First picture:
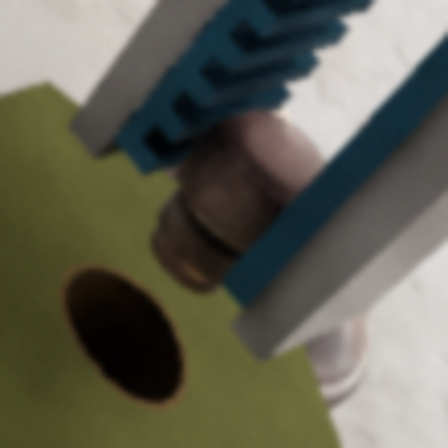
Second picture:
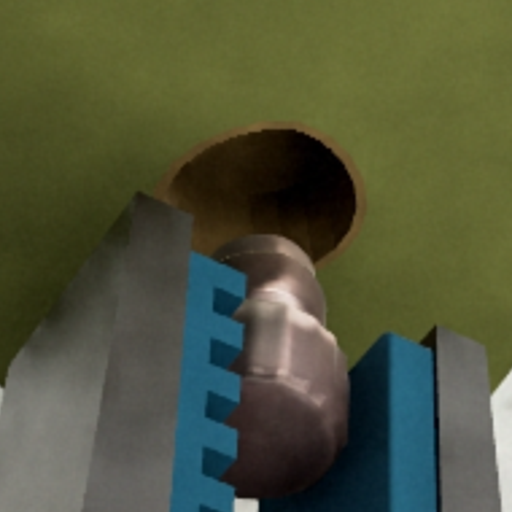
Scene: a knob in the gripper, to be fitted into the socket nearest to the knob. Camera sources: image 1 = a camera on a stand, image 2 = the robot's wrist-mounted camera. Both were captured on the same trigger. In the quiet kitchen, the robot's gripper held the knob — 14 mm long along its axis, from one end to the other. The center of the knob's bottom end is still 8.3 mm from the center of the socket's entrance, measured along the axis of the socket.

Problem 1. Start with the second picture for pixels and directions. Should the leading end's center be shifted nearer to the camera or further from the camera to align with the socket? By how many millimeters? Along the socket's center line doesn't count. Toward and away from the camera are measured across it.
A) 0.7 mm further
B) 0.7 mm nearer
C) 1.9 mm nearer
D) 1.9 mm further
D

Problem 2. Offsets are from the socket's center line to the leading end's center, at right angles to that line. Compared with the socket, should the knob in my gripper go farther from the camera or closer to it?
It should go farther from the camera.

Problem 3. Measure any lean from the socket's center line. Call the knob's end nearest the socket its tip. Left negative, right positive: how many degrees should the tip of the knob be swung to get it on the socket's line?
-7°

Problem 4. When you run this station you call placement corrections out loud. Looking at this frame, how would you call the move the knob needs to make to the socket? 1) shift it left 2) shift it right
2

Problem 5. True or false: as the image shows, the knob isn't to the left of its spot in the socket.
False
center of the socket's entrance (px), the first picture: (126, 332)
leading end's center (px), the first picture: (186, 260)
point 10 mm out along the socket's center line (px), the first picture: (204, 268)
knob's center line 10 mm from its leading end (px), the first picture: (255, 183)
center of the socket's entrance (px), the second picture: (261, 205)
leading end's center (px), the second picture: (259, 273)
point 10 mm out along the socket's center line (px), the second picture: (276, 313)
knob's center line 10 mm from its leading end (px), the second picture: (254, 392)
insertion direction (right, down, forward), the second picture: [-0.13, -0.73, 0.67]
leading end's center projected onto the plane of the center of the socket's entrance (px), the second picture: (248, 185)
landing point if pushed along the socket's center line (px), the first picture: (123, 313)
